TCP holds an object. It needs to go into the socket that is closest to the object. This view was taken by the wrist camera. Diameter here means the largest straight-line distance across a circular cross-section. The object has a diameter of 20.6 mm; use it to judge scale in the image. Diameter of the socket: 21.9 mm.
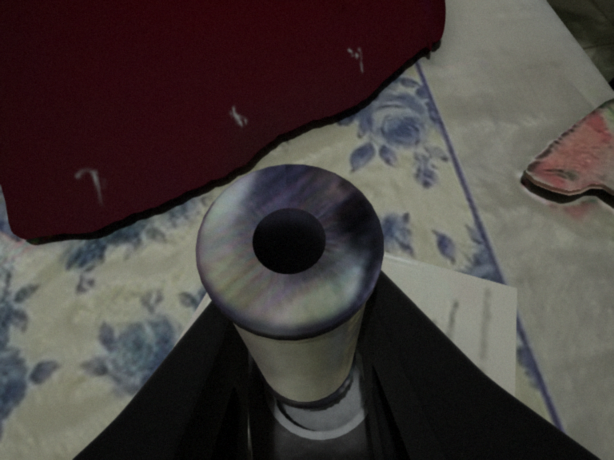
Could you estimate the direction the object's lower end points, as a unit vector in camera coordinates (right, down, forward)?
[0.03, 0.45, 0.89]
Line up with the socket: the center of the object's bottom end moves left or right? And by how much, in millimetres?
2 mm right
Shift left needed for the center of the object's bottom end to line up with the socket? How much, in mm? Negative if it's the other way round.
-2
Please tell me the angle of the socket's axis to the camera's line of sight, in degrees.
16
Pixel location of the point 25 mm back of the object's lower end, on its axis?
(301, 326)
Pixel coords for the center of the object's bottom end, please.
(306, 358)
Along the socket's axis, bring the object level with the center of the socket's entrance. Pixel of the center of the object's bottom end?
(308, 369)
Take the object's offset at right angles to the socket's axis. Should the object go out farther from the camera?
No
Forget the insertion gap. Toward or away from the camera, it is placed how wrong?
Too far away from the camera
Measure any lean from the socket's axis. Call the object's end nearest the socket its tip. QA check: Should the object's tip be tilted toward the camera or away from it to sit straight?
The tip should be tilted 6° toward the camera.
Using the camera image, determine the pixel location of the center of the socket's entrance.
(319, 379)
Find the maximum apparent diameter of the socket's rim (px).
99
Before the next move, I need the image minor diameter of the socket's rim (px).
98
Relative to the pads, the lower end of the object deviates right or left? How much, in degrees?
0 degrees
